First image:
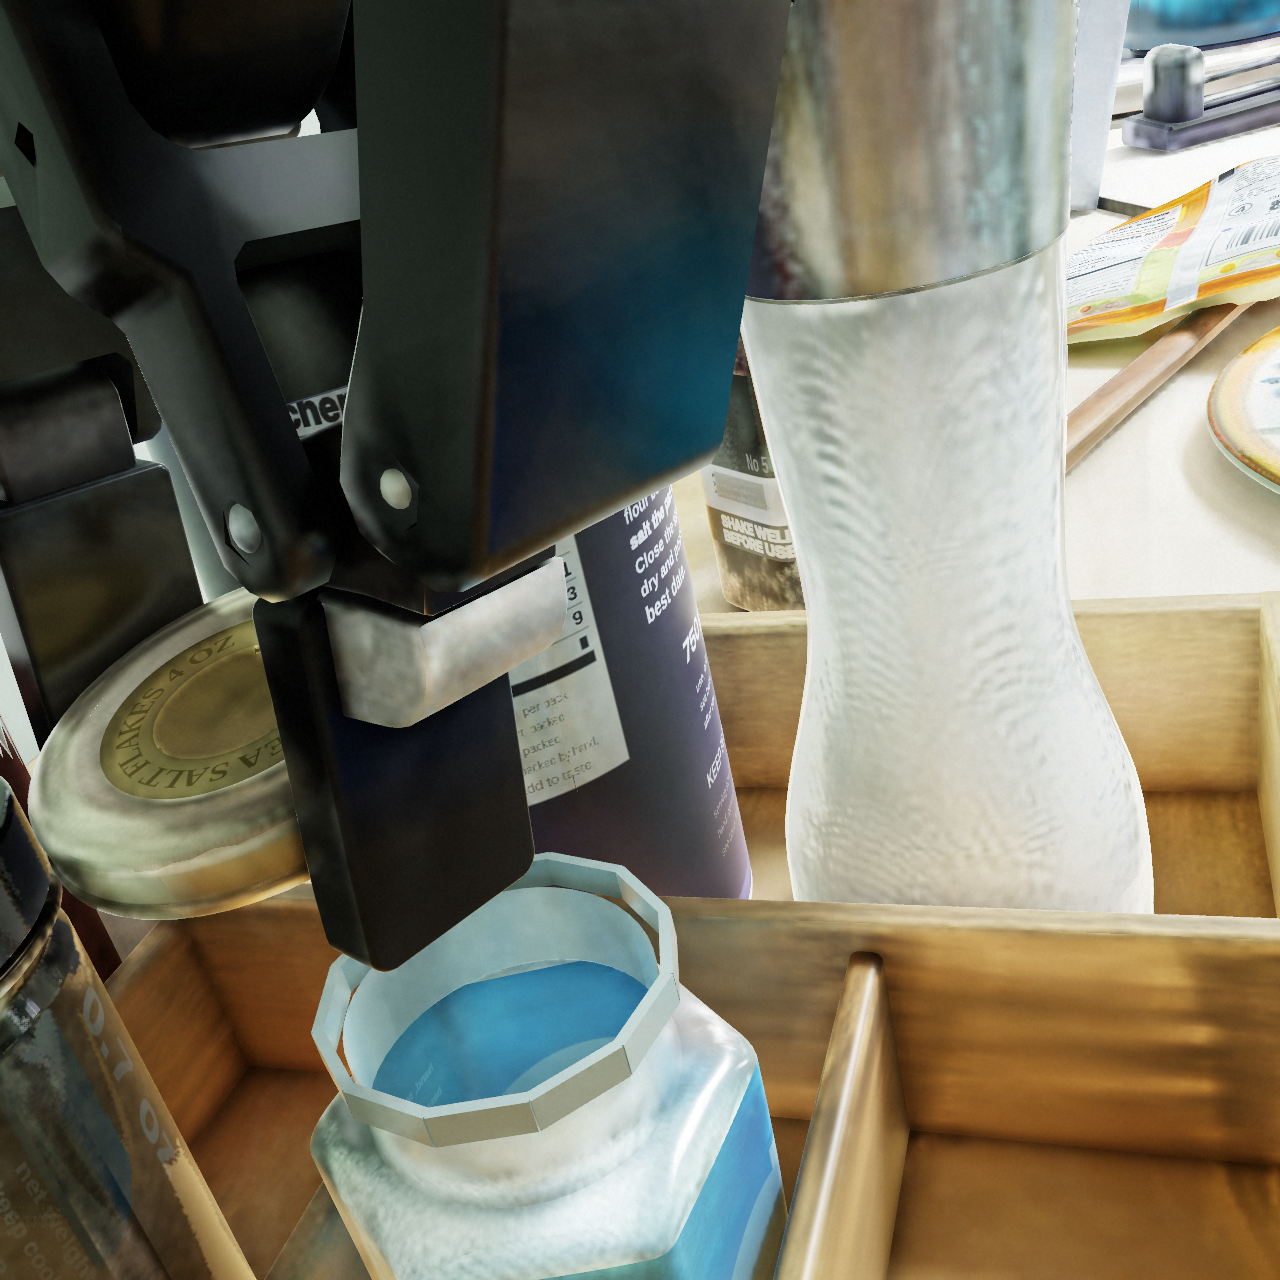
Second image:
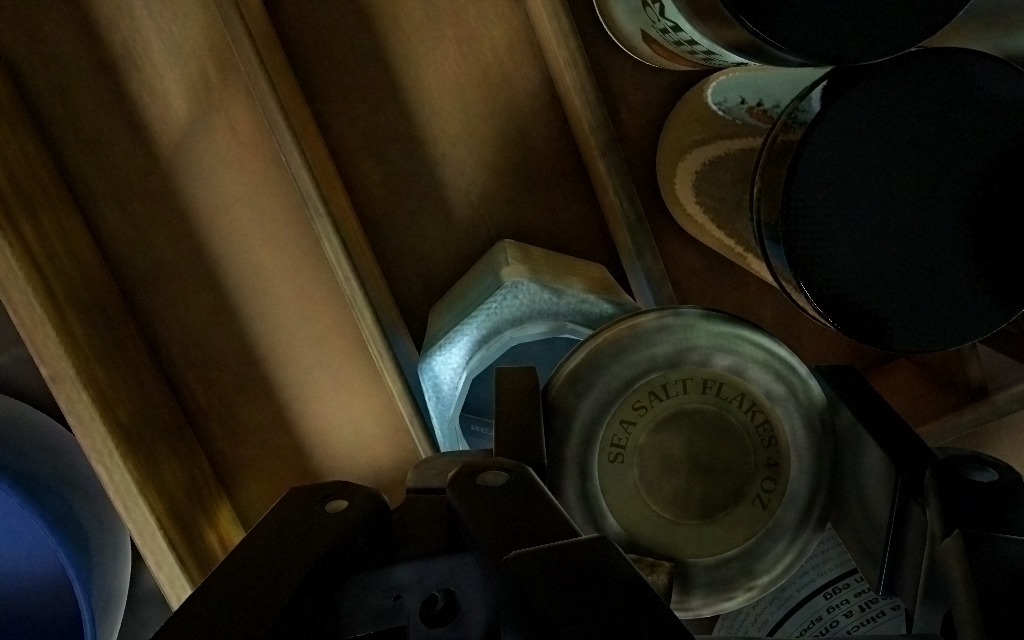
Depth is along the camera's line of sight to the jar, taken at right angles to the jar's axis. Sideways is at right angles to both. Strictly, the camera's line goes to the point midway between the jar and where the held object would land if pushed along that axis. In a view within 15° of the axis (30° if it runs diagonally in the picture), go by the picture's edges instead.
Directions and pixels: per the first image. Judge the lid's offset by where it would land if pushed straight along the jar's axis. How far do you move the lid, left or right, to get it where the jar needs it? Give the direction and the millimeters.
14.0 mm right

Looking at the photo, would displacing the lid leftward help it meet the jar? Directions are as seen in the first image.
No

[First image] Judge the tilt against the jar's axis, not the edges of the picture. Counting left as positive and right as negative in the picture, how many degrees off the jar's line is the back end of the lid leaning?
7°

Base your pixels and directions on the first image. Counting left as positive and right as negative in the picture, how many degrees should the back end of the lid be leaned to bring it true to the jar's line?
-7°

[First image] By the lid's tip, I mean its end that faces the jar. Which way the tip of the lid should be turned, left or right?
It should be turned to the left.

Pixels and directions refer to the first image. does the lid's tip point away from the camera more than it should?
yes

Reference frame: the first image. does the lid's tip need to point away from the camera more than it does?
no

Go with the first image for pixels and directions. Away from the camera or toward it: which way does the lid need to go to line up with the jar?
toward
